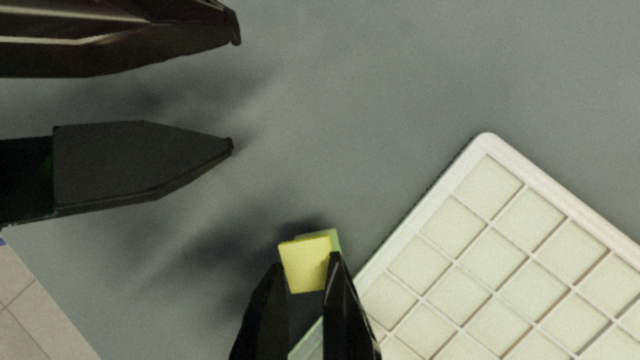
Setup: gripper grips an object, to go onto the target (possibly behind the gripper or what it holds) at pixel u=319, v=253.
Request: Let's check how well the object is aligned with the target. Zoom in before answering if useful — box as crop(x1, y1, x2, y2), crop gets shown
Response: crop(210, 190, 360, 340)
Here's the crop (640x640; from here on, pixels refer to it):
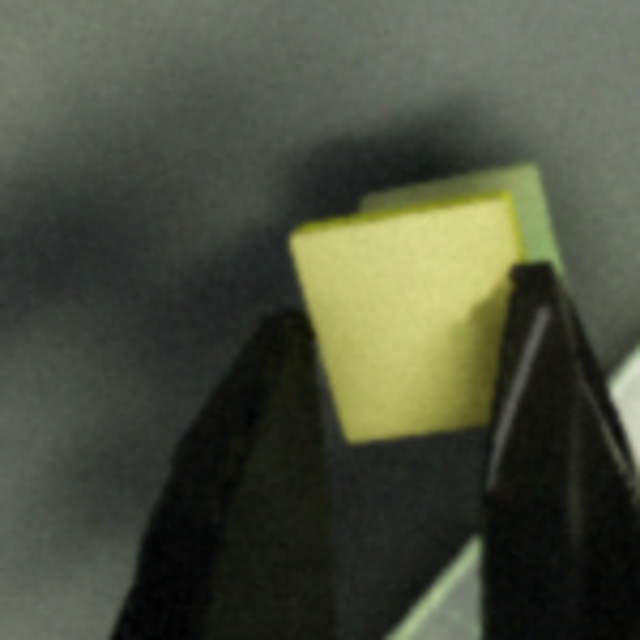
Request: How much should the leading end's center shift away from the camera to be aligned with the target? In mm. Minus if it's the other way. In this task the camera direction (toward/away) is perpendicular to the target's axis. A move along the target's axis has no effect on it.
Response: 5.9
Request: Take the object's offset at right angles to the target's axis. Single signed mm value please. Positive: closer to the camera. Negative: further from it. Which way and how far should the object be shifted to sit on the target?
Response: -5.9
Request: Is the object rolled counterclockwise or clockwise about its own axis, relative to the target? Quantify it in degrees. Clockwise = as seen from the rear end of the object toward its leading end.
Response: 0°
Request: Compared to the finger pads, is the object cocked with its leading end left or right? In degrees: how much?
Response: Can't tell exactly from this view: somewhere between 25° left and 13° right. A closer look or another angle would help.
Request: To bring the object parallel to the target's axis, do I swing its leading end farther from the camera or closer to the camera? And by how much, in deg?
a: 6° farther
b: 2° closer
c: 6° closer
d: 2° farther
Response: a
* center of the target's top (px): (466, 271)
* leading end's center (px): (428, 312)
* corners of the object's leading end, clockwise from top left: (296, 225), (508, 187), (564, 401), (353, 429)
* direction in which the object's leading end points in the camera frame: [0.20, -0.16, 0.97]
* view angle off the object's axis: 30°
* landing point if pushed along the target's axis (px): (456, 226)
